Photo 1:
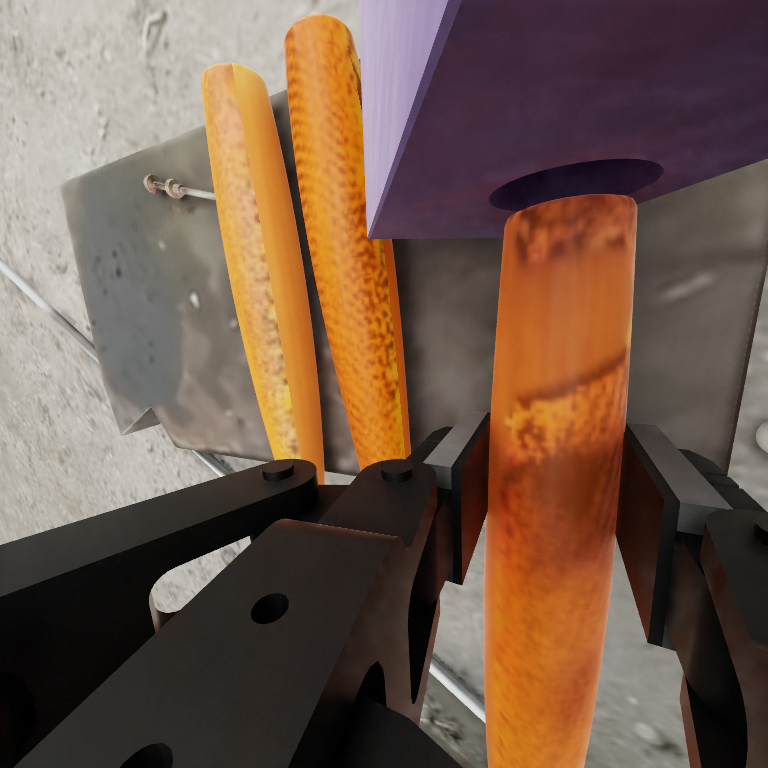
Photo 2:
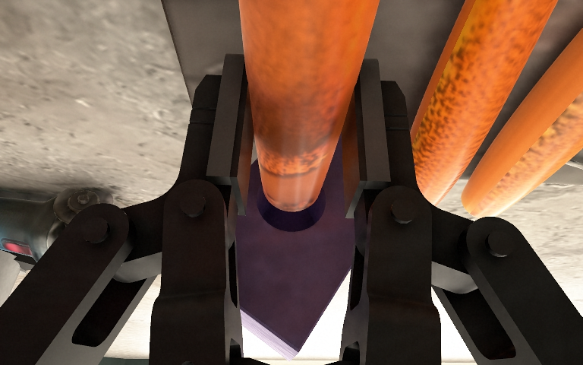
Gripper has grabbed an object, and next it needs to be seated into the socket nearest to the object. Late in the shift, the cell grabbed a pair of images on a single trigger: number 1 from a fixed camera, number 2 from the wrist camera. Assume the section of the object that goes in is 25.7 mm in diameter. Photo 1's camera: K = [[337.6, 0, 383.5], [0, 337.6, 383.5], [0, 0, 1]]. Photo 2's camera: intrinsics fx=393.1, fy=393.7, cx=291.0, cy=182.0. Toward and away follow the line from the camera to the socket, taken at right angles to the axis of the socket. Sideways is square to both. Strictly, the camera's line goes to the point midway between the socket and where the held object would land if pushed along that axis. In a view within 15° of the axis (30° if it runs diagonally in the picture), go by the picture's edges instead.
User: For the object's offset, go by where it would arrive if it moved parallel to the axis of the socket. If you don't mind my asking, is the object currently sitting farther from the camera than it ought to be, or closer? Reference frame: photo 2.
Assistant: farther
